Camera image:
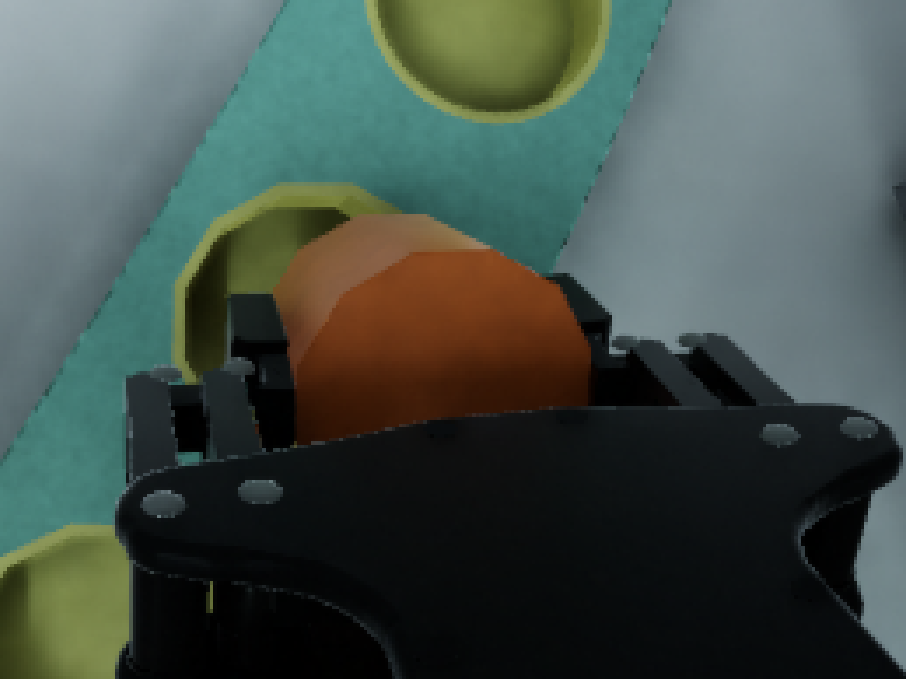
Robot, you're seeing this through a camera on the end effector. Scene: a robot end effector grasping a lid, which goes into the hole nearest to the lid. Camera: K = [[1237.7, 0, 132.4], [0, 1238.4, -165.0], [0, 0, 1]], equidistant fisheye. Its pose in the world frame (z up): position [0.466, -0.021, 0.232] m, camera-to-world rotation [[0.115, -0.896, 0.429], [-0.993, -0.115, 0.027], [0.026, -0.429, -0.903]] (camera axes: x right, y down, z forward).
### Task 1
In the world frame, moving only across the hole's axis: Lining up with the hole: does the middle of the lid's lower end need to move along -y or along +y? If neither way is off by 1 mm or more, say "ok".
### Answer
+y

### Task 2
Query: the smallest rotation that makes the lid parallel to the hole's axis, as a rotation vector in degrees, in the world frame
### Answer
[-1, 15, 0]

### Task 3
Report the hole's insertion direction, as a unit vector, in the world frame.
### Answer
[0.00, 0.00, -1.00]

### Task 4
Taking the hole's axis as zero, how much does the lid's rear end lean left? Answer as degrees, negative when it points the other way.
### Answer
0.7

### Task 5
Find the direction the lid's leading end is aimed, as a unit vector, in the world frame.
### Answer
[0.27, 0.02, -0.96]

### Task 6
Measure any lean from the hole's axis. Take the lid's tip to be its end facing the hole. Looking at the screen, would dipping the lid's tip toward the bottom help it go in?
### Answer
Yes

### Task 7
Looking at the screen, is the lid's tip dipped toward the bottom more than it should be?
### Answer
No

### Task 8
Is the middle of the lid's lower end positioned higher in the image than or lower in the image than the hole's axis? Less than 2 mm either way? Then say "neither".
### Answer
Lower

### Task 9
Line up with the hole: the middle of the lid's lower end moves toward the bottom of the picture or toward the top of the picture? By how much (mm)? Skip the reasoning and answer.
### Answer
3.1 mm up

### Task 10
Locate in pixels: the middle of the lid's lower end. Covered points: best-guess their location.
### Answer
[386, 335]

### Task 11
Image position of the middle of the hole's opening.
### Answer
[317, 322]

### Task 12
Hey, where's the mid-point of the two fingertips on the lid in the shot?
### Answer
[403, 343]

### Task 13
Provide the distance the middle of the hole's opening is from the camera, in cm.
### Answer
21.9 cm

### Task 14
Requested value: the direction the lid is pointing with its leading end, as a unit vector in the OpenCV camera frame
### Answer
[-0.01, 0.17, 0.99]

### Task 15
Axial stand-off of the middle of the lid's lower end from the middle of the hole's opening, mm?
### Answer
Unclear when looking along the axis: probably 0 to 15 mm. A side view would help.

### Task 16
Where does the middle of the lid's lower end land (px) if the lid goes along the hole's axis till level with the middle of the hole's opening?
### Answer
[376, 337]

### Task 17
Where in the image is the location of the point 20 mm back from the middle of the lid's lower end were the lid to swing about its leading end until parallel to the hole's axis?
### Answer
[415, 329]
